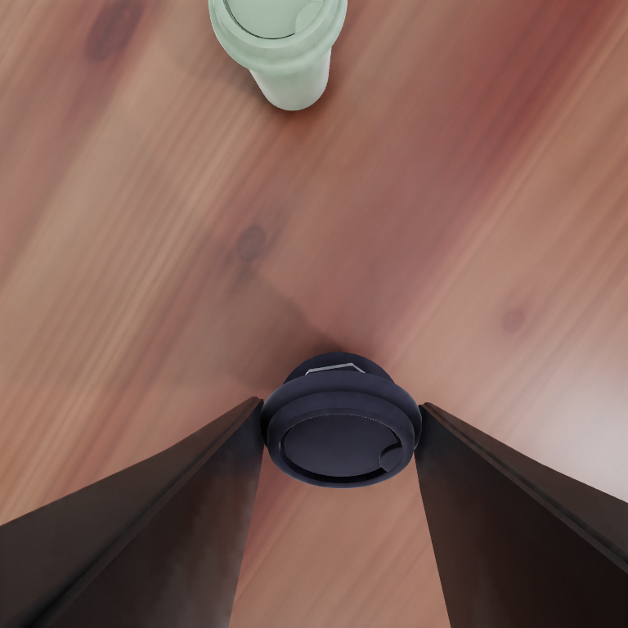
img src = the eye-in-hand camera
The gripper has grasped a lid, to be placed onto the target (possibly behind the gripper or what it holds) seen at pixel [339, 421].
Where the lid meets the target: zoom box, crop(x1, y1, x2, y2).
crop(200, 270, 510, 580)
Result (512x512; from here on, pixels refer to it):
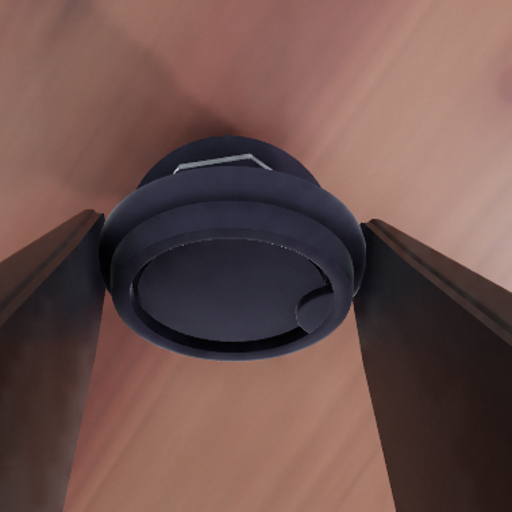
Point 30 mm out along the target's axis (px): (229, 338)
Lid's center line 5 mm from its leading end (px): (230, 287)
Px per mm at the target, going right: 6.3

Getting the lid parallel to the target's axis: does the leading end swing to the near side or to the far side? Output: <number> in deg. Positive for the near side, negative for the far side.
-35

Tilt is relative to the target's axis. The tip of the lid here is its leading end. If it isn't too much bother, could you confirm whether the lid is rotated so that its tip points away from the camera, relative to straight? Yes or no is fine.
No
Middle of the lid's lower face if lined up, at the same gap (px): (229, 286)
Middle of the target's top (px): (229, 250)

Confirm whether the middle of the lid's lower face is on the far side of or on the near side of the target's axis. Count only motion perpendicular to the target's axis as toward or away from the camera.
Near side
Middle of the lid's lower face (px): (230, 255)
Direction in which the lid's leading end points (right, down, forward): [0.04, -0.63, 0.78]
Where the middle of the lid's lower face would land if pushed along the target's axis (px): (230, 223)
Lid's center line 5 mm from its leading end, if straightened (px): (230, 268)
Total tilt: 35°
